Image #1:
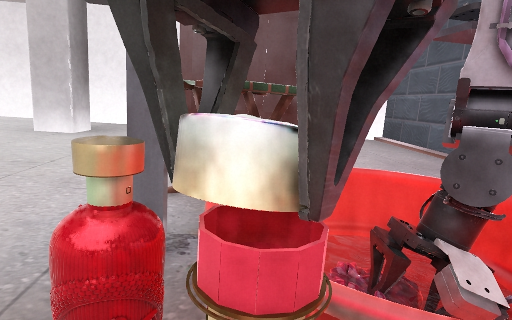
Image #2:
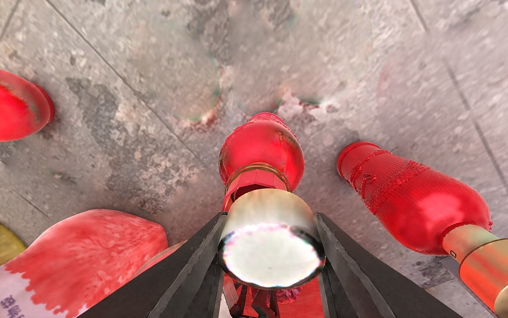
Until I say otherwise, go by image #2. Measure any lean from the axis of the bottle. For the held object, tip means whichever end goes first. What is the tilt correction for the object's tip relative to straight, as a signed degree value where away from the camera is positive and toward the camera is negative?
+9°
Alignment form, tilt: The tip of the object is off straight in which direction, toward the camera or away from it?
The tip is off straight by 9° toward the camera.
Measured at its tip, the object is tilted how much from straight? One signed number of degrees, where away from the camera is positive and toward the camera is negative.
-9°
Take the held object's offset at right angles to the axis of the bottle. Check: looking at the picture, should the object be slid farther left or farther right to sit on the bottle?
Farther left
